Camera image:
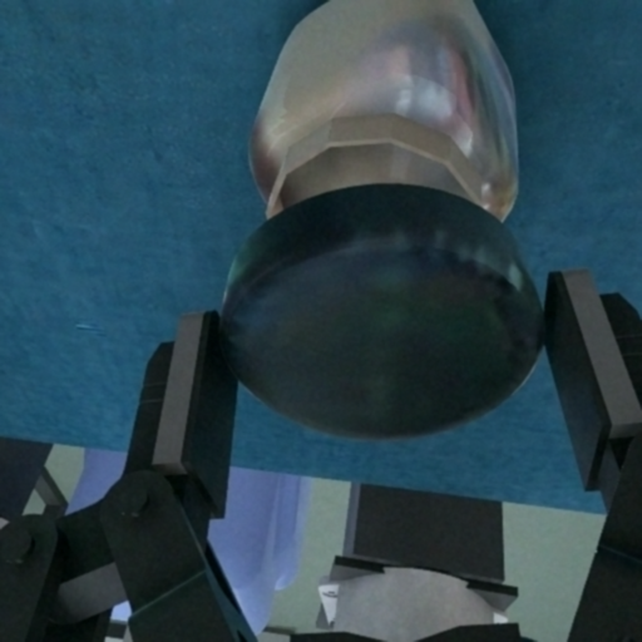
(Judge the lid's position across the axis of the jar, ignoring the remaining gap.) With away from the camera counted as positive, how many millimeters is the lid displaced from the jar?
-17.9 mm
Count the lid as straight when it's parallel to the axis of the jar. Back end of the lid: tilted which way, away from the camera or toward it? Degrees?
Toward the camera, 2°
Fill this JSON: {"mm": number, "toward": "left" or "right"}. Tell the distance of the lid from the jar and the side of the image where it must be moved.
{"mm": 3.7, "toward": "left"}
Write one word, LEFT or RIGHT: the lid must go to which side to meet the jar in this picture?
LEFT
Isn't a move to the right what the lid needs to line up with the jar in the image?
No
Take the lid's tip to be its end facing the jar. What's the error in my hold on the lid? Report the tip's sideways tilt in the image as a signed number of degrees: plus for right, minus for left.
-7°
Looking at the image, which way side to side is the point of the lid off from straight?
Left
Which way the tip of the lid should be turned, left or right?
It should be turned to the right.
